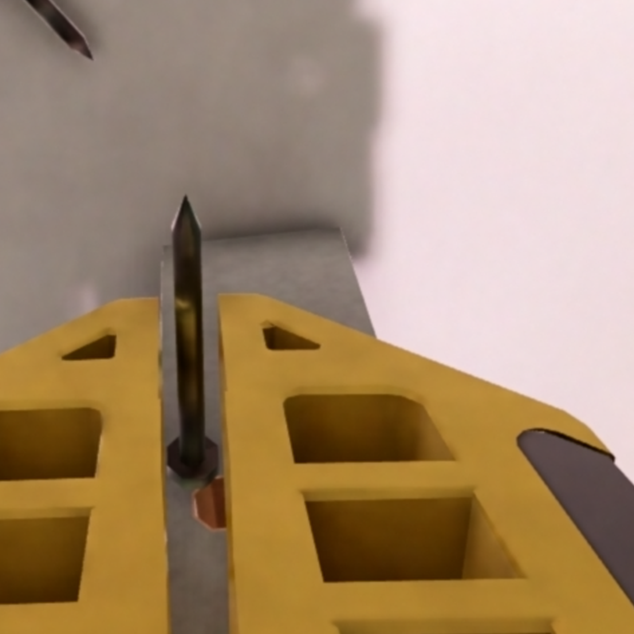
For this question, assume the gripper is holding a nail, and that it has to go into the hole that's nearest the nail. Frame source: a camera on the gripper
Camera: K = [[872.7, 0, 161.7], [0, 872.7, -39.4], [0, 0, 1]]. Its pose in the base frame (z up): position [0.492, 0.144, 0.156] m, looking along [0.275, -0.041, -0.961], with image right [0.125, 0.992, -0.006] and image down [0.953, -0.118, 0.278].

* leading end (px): (192, 465)
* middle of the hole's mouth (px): (223, 502)
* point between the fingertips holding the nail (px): (189, 325)
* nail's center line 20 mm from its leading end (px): (188, 319)
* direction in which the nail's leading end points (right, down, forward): [0.03, 0.94, 0.35]
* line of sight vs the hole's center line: 42°
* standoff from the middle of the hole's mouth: 7.3 mm
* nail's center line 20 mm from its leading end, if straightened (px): (170, 309)
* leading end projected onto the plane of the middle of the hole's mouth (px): (200, 517)
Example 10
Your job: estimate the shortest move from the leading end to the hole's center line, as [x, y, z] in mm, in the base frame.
[0.0, 2.6, -1.7]
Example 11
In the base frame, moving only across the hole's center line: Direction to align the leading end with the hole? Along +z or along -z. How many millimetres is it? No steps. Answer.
1.7 mm -z
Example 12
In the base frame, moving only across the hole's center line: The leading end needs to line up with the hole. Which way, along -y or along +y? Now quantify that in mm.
2.6 mm +y
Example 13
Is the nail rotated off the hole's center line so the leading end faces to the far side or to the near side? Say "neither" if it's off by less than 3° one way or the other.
far side
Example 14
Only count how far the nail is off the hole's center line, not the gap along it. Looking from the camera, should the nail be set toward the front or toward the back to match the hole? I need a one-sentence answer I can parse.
It should be set toward the back.
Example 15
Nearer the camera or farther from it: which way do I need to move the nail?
Farther from it.
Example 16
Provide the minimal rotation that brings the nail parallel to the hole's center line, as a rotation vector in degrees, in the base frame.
[0, -4, 5]
